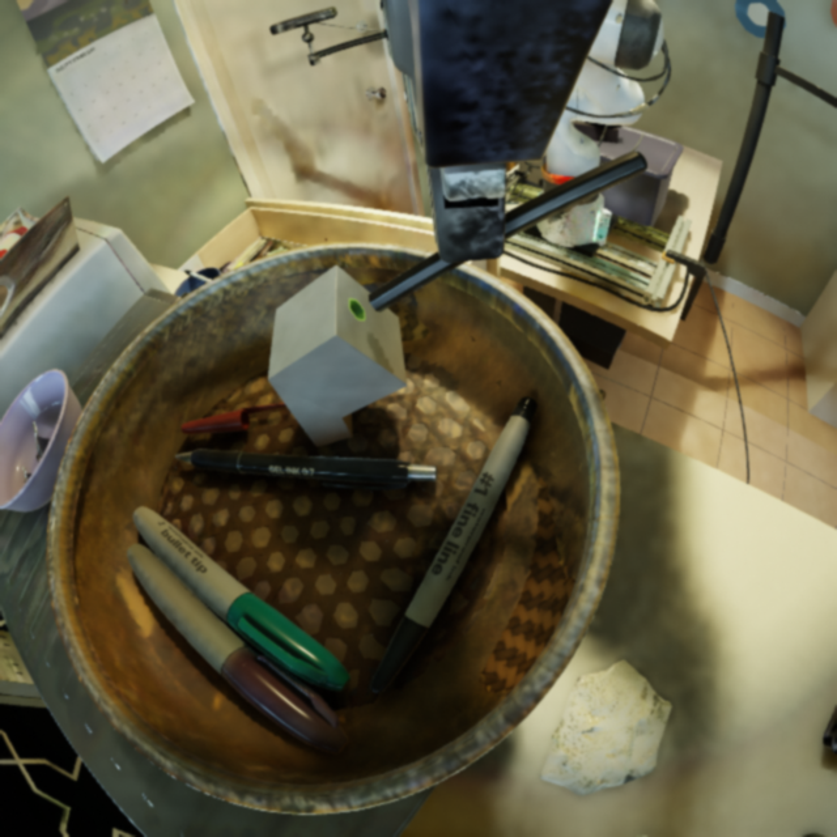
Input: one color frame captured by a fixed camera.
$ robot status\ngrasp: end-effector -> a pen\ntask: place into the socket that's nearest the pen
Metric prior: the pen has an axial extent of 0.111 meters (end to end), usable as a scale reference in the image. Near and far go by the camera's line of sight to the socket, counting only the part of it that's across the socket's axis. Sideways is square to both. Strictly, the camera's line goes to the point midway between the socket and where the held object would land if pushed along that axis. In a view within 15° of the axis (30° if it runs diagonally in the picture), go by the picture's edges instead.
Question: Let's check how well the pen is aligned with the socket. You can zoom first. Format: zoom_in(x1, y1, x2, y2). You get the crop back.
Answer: zoom_in(320, 230, 460, 370)
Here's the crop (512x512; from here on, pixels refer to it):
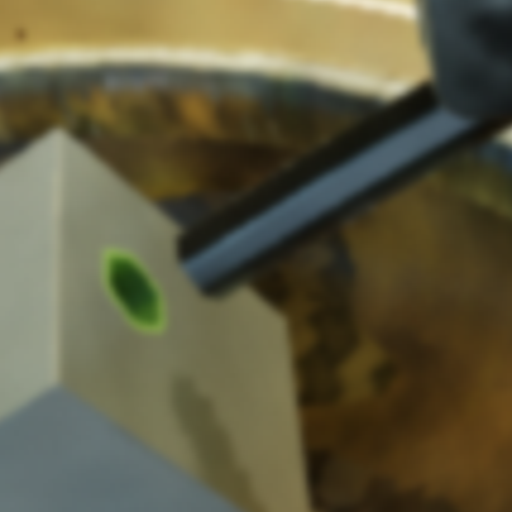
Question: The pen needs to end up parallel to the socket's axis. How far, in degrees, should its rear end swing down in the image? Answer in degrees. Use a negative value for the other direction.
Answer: +1.1
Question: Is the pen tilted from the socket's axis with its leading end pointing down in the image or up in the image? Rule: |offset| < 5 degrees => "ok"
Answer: ok
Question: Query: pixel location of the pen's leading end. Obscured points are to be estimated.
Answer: [200, 267]
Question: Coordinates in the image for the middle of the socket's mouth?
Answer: [134, 290]
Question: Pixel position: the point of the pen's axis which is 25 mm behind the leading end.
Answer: [401, 143]
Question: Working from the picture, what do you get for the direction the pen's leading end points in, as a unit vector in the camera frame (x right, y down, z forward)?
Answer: [-0.82, 0.38, 0.43]
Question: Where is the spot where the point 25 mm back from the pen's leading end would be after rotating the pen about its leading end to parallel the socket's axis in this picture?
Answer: [403, 148]
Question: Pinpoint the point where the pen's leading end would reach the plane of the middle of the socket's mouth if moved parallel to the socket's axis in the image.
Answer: [140, 303]
